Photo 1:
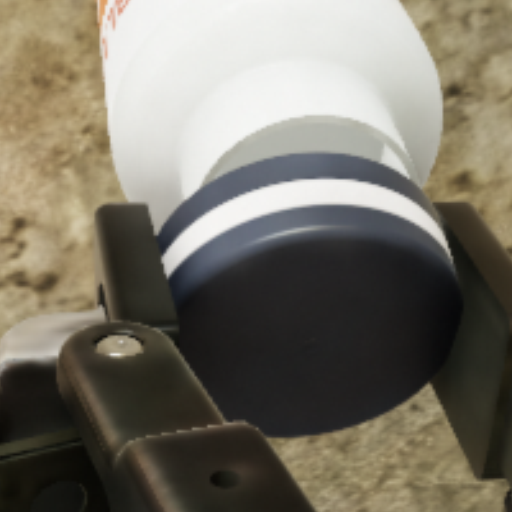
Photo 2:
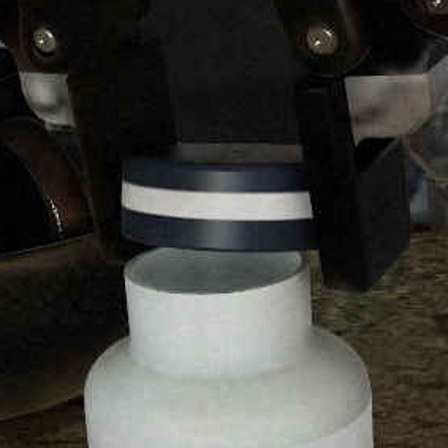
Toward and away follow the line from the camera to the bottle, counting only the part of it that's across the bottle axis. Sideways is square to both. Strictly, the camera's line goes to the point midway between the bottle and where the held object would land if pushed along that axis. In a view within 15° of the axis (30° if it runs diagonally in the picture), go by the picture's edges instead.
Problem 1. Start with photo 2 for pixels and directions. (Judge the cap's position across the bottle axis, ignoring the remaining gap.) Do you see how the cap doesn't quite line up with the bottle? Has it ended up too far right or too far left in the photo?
It's ended up too far right.

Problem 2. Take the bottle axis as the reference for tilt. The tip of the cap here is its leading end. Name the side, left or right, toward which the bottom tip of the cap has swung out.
left

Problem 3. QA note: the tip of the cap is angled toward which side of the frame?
Left

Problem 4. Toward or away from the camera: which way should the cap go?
Toward the camera

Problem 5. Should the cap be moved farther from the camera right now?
No

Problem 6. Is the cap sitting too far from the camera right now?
Yes

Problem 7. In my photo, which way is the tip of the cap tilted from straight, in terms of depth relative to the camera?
Toward the camera

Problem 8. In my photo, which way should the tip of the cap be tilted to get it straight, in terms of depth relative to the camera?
Away from the camera
